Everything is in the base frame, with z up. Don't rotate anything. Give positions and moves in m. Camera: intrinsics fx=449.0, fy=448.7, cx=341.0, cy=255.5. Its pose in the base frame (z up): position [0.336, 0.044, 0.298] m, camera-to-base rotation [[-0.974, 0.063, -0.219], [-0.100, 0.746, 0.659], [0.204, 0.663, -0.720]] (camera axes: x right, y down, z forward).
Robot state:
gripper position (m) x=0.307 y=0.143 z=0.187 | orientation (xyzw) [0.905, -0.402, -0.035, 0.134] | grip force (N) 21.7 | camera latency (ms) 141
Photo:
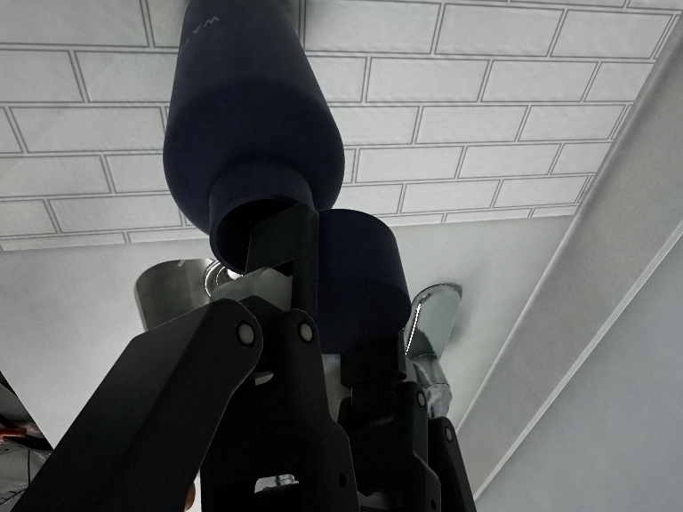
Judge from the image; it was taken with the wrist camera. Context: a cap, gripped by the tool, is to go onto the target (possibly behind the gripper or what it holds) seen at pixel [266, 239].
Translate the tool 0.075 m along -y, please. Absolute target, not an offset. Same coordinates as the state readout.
x=0.307 y=0.068 z=0.187

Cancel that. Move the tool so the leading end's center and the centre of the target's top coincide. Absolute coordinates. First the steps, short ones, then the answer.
Now at x=0.307 y=0.143 z=0.187
Move by x=0.021 y=-0.001 z=-0.008
x: 0.307 + 0.021 = 0.328
y: 0.143 - 0.001 = 0.142
z: 0.187 - 0.008 = 0.179
Final answer: x=0.328 y=0.142 z=0.179
